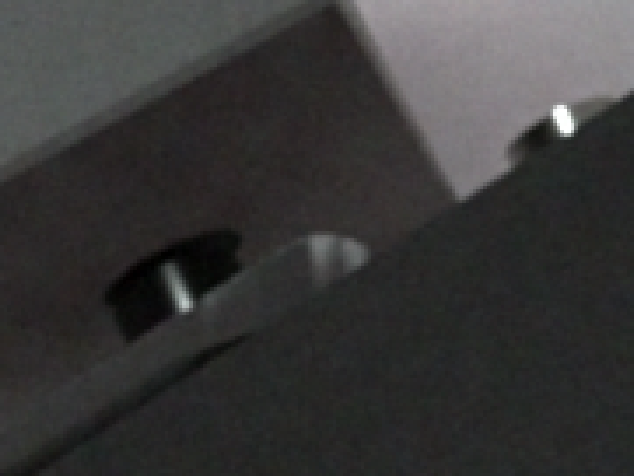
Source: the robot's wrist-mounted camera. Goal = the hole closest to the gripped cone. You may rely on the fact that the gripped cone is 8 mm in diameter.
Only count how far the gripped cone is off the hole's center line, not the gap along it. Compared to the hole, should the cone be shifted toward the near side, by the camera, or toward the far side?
Toward the near side, 2 mm.
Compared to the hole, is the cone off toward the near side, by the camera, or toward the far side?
Toward the far side, 2 mm.
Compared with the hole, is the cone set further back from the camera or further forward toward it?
Further back
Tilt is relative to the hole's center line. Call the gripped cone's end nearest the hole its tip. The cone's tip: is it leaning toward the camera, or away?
away
